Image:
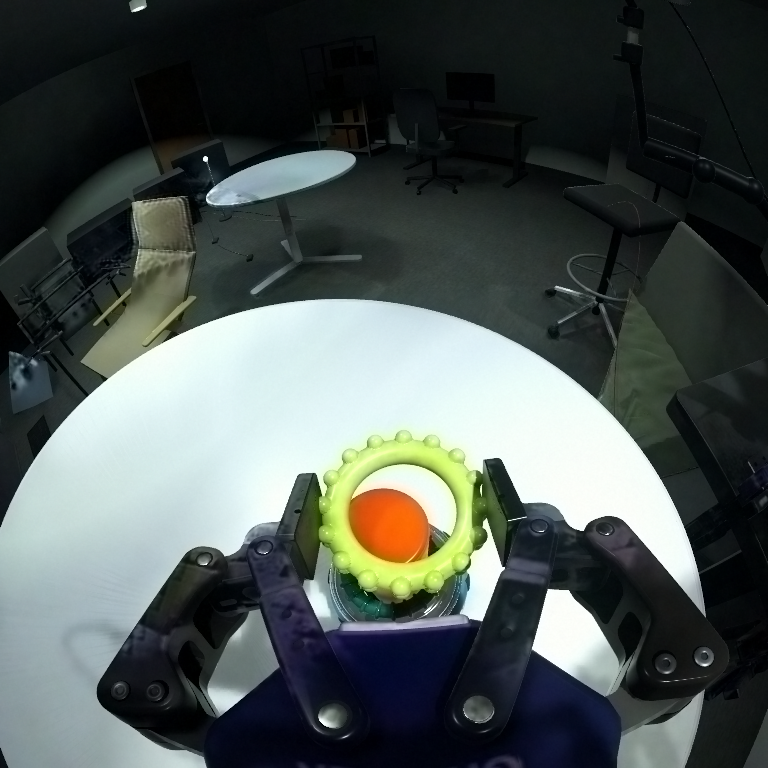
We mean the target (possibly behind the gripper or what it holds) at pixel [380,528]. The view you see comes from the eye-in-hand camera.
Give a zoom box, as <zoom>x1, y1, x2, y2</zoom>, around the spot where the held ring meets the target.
<zoom>250, 430, 470, 650</zoom>
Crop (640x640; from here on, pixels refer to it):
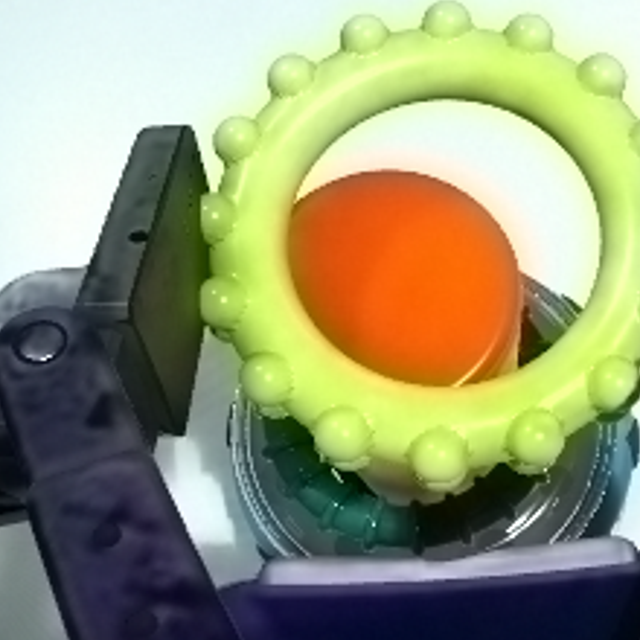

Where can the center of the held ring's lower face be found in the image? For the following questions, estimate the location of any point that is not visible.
(445, 253)

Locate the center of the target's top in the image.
(380, 287)

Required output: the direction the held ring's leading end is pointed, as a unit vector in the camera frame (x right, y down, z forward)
[0.08, 0.60, 0.80]

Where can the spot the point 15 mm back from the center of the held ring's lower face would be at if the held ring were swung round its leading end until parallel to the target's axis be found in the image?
(439, 212)

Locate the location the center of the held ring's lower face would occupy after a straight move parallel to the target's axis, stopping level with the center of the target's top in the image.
(447, 266)

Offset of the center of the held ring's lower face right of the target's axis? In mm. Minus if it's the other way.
+10.0

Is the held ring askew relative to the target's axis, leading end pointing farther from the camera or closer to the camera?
Farther

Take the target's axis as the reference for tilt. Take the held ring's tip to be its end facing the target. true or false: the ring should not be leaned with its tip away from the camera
true

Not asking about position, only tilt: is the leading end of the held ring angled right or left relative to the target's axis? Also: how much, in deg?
0°

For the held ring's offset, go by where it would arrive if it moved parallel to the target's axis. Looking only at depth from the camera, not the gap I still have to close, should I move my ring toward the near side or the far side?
Toward the near side.
